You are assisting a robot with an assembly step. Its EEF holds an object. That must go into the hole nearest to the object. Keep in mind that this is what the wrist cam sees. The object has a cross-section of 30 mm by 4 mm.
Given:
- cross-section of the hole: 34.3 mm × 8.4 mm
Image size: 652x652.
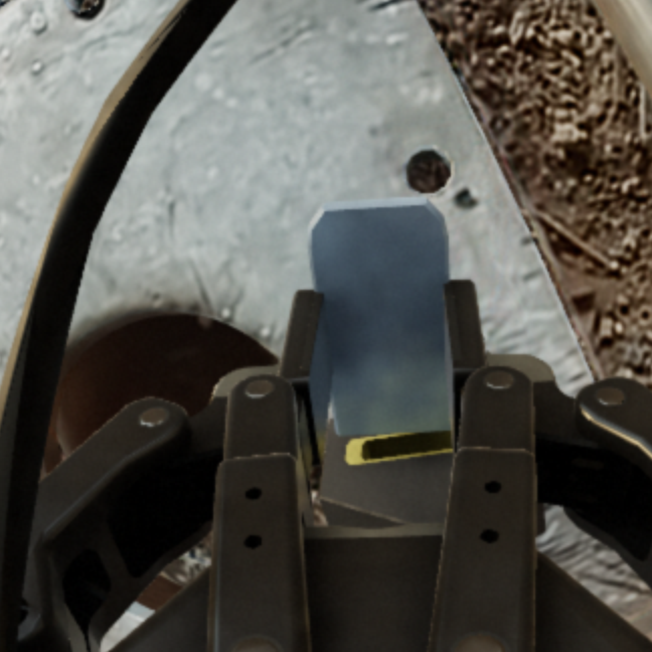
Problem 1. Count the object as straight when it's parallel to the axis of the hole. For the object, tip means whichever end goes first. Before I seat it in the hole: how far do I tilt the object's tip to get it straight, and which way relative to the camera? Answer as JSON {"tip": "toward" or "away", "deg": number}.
{"tip": "toward", "deg": 6}

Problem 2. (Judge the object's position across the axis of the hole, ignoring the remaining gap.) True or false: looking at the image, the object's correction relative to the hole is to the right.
True

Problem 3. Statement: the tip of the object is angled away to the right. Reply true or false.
false

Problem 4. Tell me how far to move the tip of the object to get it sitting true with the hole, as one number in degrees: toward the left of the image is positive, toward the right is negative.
-6°

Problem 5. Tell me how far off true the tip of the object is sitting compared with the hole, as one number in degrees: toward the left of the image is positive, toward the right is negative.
6°
